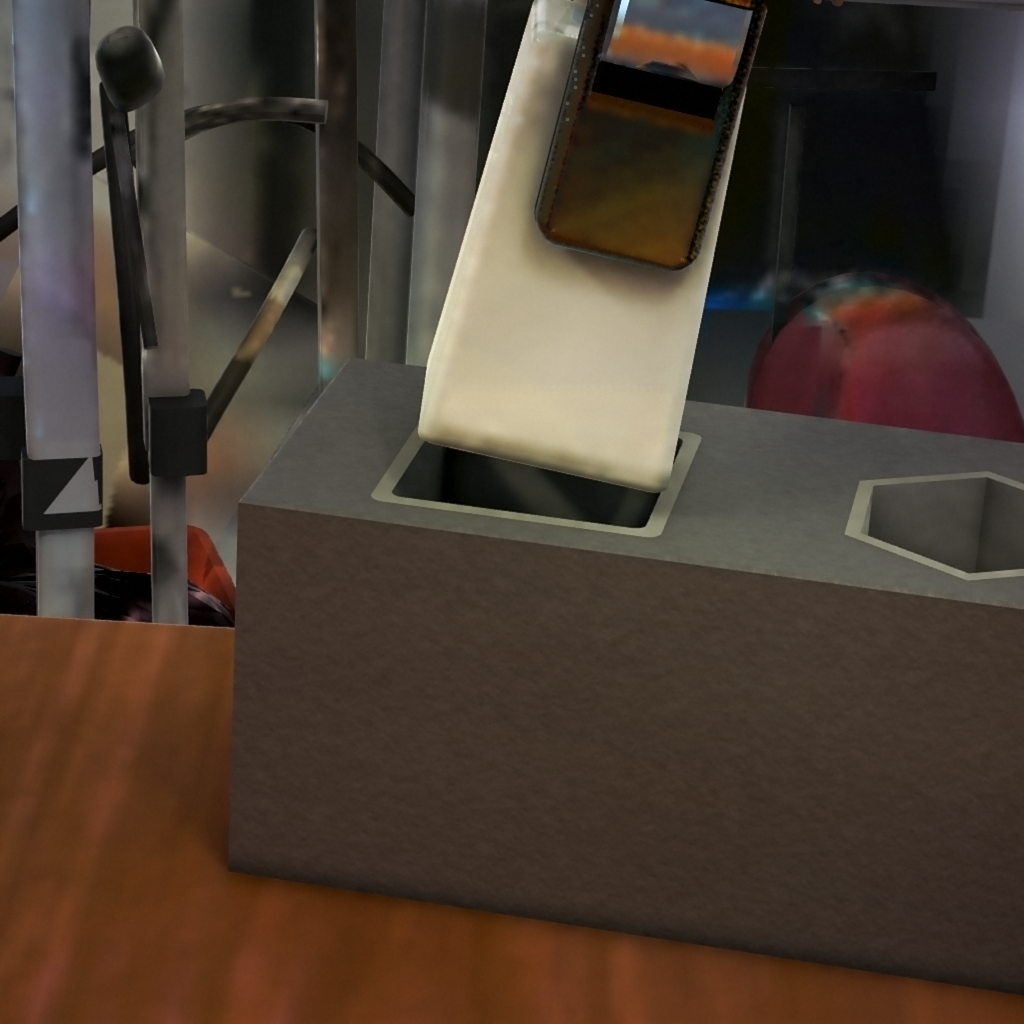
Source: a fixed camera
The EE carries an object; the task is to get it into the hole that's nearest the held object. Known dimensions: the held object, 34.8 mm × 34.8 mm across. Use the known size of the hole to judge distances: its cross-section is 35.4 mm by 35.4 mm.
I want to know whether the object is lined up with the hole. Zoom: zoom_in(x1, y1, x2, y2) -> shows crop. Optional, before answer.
zoom_in(340, 170, 800, 630)
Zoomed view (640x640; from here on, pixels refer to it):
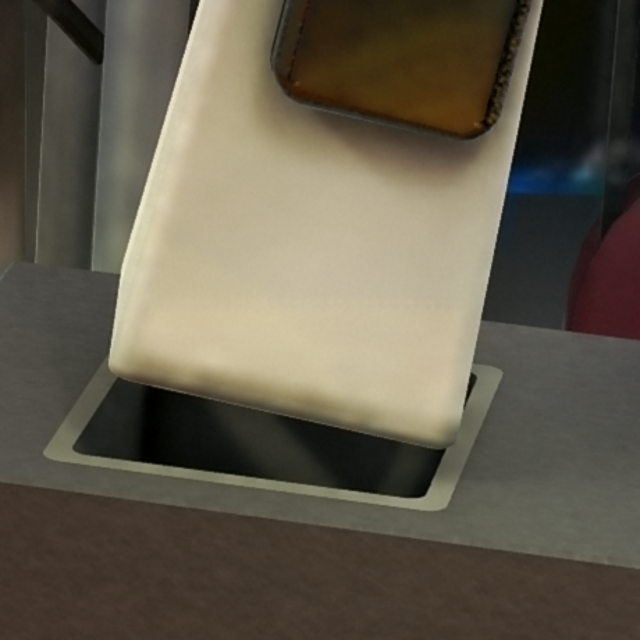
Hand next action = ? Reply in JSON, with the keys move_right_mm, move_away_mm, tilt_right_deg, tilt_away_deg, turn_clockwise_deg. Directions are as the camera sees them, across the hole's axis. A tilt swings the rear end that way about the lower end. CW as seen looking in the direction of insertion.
{"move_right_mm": 0.2, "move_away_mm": -0.4, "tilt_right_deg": -9, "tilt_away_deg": -3, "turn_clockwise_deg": 10}
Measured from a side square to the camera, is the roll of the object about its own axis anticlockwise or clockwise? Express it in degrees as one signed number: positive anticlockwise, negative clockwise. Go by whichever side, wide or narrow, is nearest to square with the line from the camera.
+4
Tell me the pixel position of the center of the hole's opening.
[280, 411]
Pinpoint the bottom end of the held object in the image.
[281, 362]
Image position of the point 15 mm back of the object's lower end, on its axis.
[315, 222]
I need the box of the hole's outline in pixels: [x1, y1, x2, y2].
[68, 329, 479, 500]
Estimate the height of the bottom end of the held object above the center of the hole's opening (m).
0.0052
